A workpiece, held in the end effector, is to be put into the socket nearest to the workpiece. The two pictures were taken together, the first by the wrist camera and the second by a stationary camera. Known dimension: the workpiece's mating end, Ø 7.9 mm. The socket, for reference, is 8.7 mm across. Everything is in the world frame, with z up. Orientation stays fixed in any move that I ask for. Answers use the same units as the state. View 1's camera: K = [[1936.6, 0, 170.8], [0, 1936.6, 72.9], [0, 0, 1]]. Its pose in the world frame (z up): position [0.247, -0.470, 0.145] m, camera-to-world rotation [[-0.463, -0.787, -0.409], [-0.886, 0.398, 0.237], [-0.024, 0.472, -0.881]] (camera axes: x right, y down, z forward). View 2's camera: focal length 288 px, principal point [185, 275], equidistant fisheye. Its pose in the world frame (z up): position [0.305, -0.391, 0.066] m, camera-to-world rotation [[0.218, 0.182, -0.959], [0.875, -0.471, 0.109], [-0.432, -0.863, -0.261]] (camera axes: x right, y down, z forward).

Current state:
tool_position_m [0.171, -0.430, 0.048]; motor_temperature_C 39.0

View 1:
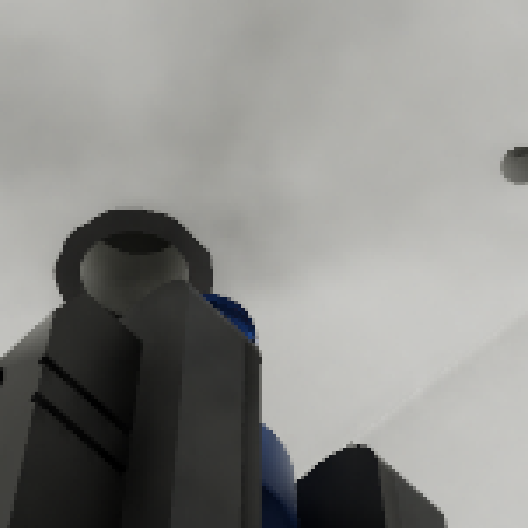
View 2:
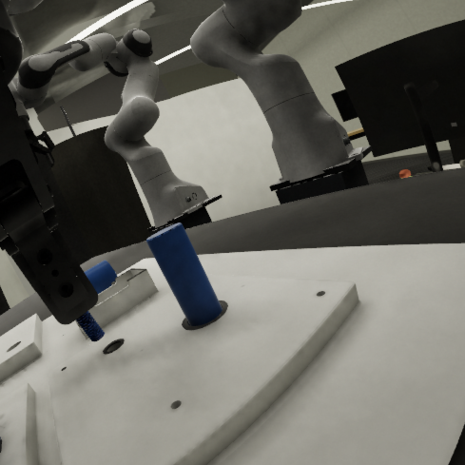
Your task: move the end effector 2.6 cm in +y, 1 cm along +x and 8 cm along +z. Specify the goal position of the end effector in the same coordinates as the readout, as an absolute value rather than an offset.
[0.181, -0.404, 0.128]
